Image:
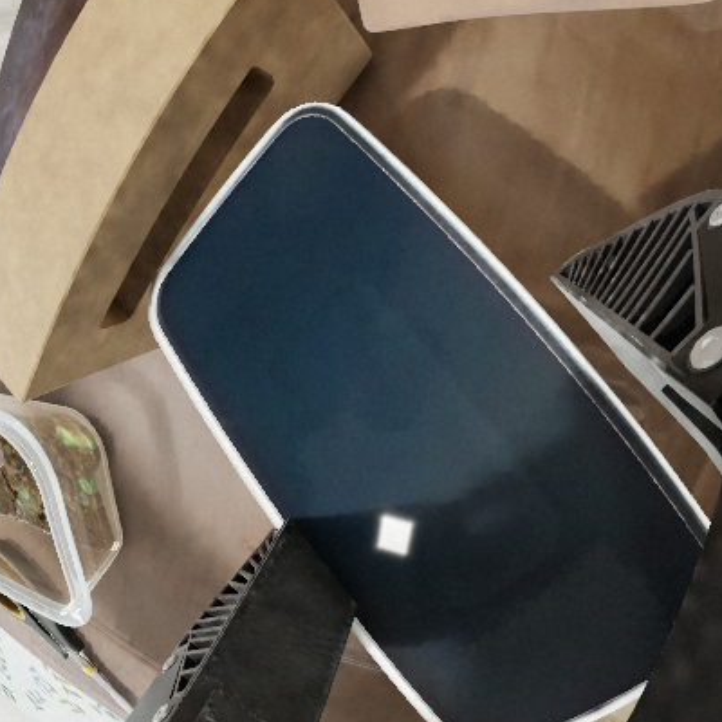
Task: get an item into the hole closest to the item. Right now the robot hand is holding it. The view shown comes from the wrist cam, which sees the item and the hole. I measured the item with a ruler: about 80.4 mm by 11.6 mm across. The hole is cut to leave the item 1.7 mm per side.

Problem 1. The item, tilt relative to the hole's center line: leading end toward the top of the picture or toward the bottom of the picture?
Up
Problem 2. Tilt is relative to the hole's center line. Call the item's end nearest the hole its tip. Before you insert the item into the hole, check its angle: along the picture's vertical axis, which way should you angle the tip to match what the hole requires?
Down
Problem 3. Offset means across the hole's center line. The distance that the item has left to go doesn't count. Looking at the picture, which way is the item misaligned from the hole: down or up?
Up
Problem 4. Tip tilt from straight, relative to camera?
14° away from the camera.
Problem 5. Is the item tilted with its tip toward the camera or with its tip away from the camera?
It's tilted 14° with its tip away from the camera.
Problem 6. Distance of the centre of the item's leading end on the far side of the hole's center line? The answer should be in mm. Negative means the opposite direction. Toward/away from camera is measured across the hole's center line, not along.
6.3
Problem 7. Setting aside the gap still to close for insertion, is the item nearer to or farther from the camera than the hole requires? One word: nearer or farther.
farther
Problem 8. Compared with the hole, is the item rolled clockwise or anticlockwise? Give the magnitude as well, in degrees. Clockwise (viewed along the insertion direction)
Clockwise, 1°
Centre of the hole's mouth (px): (179, 207)
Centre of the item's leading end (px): (223, 202)
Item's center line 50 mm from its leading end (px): (330, 341)
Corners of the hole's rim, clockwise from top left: (254, 64), (278, 79), (129, 321), (97, 330)
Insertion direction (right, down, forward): [-0.76, -0.63, 0.12]
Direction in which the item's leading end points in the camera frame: [-0.58, -0.74, 0.34]
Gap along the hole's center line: 6.2 mm
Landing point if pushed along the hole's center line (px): (207, 189)
